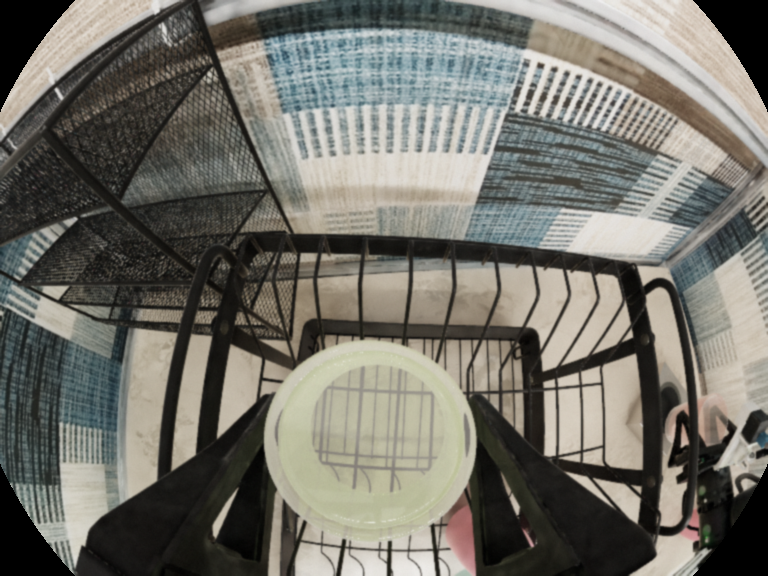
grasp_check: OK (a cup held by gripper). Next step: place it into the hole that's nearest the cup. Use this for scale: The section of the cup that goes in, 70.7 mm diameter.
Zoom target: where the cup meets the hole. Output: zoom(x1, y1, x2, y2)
zoom(600, 380, 740, 520)
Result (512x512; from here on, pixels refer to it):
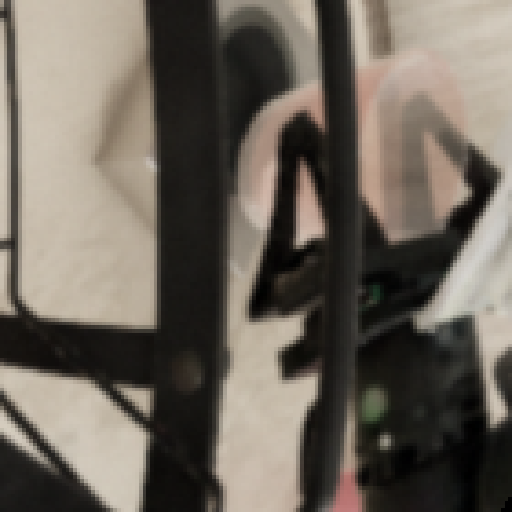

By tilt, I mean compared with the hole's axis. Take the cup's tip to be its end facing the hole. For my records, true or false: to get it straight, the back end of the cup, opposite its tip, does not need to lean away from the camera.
False

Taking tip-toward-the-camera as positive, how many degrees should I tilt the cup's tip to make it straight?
11.6 degrees

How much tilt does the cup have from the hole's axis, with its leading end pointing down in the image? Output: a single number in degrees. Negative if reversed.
-3.1

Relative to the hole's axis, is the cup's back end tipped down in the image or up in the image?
down

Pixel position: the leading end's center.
(279, 163)

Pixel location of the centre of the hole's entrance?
(251, 101)

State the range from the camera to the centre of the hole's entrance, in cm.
58.6 cm

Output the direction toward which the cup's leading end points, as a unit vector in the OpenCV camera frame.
[0.21, 0.39, 0.90]

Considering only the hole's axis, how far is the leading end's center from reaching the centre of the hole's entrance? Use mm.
16.1 mm

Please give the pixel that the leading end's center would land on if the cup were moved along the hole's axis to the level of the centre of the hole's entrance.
(254, 166)
